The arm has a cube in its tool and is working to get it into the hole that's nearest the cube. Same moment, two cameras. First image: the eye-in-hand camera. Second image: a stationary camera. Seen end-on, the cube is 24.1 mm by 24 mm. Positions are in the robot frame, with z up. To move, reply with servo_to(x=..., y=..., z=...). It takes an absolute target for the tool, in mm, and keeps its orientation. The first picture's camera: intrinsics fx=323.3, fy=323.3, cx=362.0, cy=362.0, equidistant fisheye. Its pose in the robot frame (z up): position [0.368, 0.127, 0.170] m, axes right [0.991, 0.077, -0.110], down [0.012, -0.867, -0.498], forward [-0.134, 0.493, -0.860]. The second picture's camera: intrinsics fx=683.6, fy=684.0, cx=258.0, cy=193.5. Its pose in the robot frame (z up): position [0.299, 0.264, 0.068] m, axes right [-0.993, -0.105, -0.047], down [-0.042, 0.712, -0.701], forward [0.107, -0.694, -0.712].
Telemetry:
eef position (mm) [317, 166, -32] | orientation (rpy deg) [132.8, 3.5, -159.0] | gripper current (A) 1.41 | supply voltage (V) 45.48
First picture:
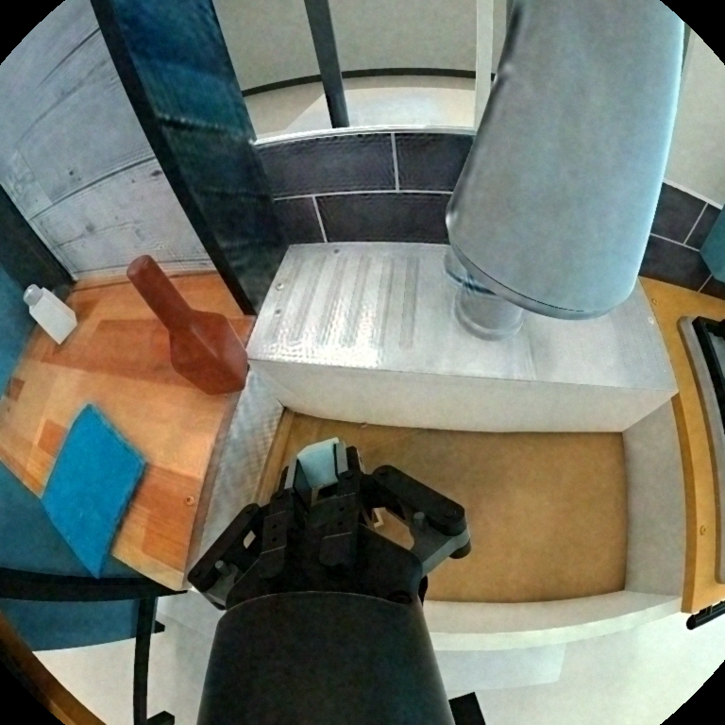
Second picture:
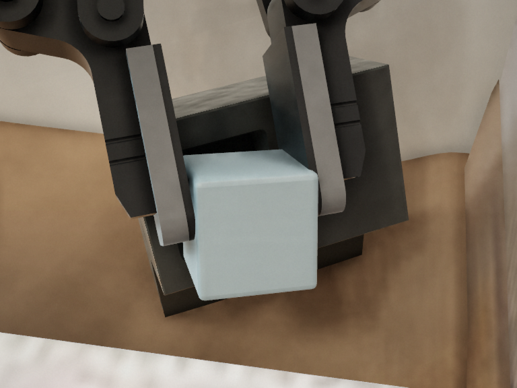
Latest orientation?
[132.8, 3.5, -159.0]
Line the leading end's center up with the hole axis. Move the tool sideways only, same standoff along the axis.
servo_to(x=318, y=166, z=-32)
